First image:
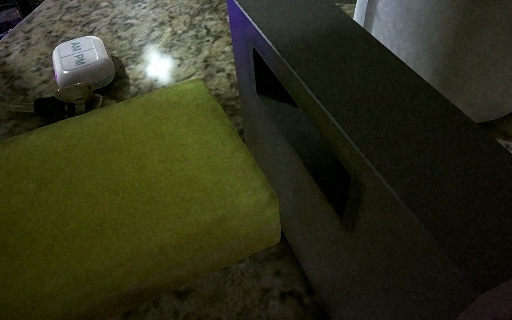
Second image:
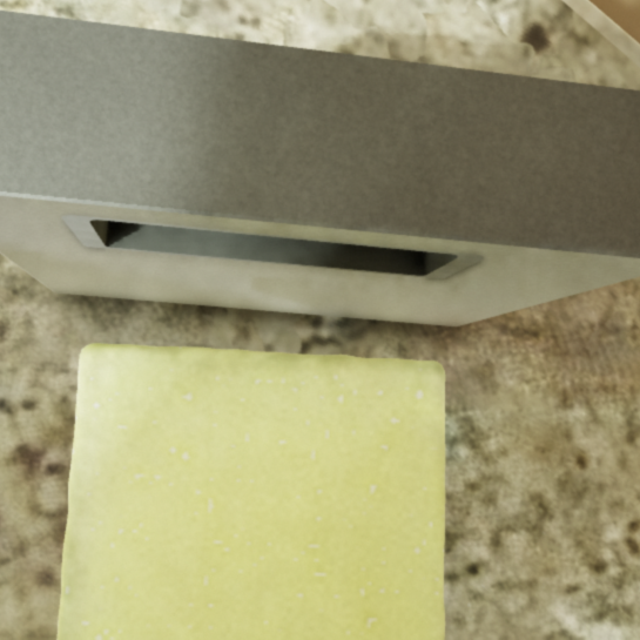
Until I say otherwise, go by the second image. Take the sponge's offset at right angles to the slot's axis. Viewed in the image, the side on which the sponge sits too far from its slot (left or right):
Left
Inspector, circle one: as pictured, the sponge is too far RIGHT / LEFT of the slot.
Left
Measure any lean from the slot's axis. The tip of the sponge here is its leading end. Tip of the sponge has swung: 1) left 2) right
1
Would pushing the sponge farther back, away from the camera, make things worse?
Yes
